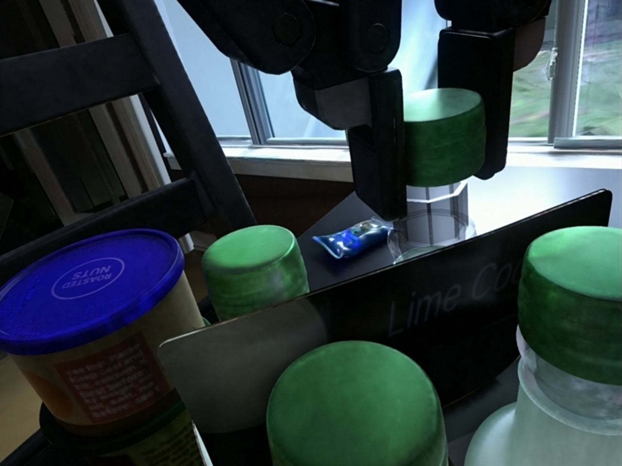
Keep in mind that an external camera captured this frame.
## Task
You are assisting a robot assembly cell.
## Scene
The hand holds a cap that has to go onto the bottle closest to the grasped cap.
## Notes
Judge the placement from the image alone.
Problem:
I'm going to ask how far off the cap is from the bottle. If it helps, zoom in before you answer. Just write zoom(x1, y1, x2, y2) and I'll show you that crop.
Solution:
zoom(370, 70, 520, 220)
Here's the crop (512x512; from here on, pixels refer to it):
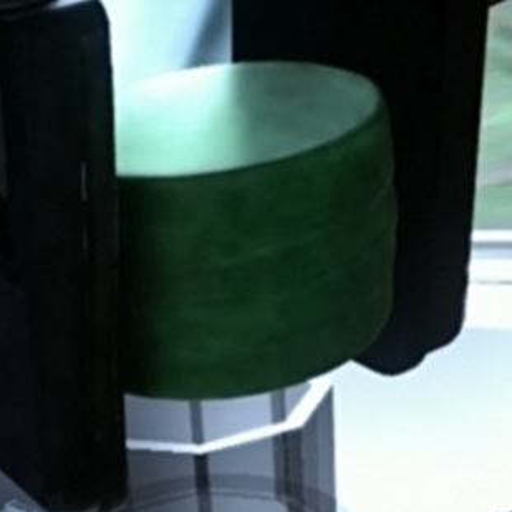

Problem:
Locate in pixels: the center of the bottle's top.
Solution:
(195, 396)

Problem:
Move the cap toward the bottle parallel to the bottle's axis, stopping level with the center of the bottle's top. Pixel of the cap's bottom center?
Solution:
(222, 392)

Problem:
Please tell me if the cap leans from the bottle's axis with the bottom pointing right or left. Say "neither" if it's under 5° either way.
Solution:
neither

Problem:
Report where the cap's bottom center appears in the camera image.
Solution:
(218, 327)

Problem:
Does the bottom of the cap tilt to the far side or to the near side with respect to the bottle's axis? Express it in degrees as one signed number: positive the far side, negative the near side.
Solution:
6

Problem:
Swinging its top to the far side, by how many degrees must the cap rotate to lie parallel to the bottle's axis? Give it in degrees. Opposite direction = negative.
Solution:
6

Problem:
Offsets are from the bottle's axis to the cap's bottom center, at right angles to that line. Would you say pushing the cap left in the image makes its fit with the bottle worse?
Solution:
No

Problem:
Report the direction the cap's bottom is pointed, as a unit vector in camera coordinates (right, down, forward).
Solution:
[0.22, 0.81, 0.55]
